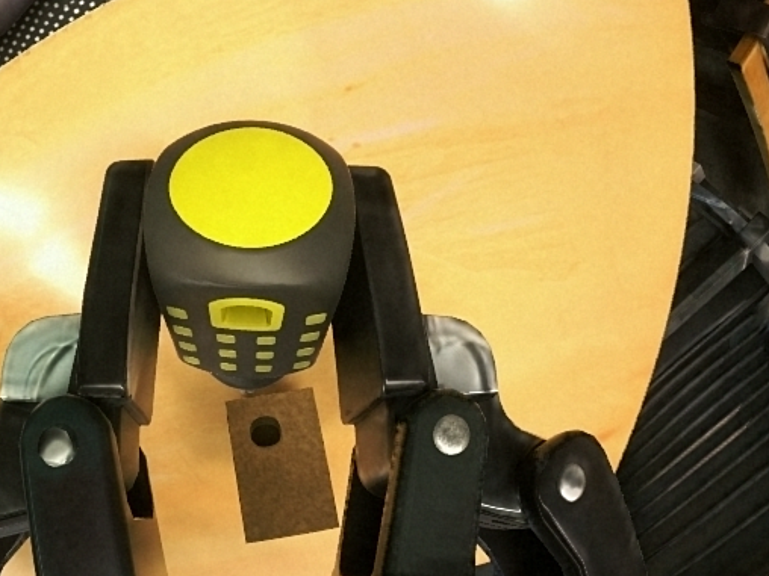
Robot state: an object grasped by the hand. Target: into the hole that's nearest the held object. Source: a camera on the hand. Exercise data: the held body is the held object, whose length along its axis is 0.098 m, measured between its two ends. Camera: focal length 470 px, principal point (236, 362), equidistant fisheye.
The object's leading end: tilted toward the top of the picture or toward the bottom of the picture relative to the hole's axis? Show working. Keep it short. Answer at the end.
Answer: Leading end at (247, 390)
50 mm back along its center line: (249, 326)
If it were straight, that would be at (235, 319)
The difference has a component of 6.2 px toward the bottom of the picture
At about 4.12 px/mm, that's 6.2 / 4.12 = 1.5 mm
Its tail end leans asin(1.5 / 50) = 2° that way, so its leading end points toward the top of the picture
So: Up
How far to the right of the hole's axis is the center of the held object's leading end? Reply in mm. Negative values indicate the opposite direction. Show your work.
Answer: Leading end at (247, 390), hole at (265, 431)
Gap along the axis ≈ 26.7 mm
Pushed straight in, it lands at (250, 412)
Its miss has a component of 14.8 px left
Scale that way ≈ 2.71 px/mm
Offset = 14.8 / 2.71 = 5.5 mm
So: -5.5
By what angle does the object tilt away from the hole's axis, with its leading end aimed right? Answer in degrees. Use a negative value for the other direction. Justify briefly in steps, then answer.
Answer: Leading end at (247, 390)
50 mm back along its center line: (249, 326)
If it were straight, that would be at (235, 319)
The difference has a component of 14.0 px right
At about 4.59 px/mm, that's 14.0 / 4.59 = 3.1 mm
Its tail end leans asin(3.1 / 50) = 4° that way, so its leading end points left
So: -4
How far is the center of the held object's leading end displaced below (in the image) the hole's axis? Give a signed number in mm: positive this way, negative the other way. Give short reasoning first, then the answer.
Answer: Leading end at (247, 390), hole at (265, 431)
Gap along the axis ≈ 26.7 mm
Pushed straight in, it lands at (250, 412)
Its miss has a component of 19.6 px toward the top of the picture
Scale that way ≈ 2.62 px/mm
Offset = 19.6 / 2.62 = 7.5 mm
So: -7.5
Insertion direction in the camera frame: [0.07, 0.36, 0.93]
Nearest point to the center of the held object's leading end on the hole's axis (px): (264, 412)
